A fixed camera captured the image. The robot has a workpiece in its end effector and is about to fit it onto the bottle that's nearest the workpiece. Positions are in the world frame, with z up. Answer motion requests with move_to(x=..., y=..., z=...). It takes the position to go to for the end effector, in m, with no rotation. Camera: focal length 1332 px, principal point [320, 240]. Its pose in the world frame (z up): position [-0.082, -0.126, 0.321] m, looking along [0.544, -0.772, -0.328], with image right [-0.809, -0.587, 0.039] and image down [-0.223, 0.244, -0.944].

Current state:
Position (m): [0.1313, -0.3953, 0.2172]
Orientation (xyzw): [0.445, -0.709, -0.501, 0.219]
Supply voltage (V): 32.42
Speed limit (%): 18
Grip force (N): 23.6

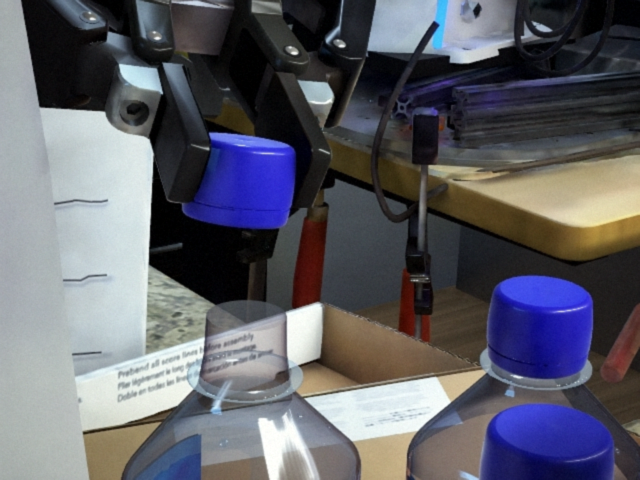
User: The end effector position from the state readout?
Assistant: [0.1313, -0.3953, 0.2172]

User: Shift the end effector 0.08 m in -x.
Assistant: move_to(x=0.0513, y=-0.3953, z=0.2172)
